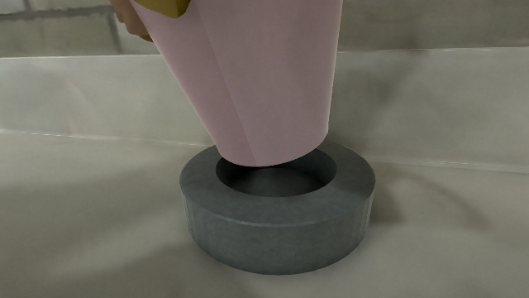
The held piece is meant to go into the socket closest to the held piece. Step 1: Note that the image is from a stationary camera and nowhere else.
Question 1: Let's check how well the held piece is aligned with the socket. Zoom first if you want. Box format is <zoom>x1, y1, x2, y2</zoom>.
<zoom>180, 0, 470, 290</zoom>
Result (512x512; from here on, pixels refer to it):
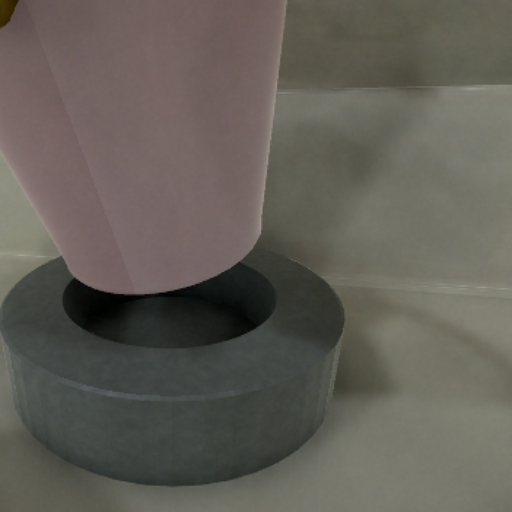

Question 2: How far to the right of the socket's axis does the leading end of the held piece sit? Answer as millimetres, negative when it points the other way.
-2

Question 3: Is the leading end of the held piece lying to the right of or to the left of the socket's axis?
Left
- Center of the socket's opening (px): [168, 288]
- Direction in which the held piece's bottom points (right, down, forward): [0.20, 0.83, 0.52]

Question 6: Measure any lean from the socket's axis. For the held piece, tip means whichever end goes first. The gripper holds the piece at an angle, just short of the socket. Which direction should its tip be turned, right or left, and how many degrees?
Left, 10 degrees

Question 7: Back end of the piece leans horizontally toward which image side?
Left
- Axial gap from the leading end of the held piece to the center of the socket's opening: 20 mm

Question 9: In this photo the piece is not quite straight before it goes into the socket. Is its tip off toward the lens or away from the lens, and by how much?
Away from the lens, 9°

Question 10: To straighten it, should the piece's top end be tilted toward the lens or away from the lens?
Away from the lens, 9 degrees.
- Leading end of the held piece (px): [161, 235]
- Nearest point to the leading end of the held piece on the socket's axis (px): [167, 237]
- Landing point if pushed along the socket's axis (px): [162, 286]
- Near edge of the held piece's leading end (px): [164, 293]

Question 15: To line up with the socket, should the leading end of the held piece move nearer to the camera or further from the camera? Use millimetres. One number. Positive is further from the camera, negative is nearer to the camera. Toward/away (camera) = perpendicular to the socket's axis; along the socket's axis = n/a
-2
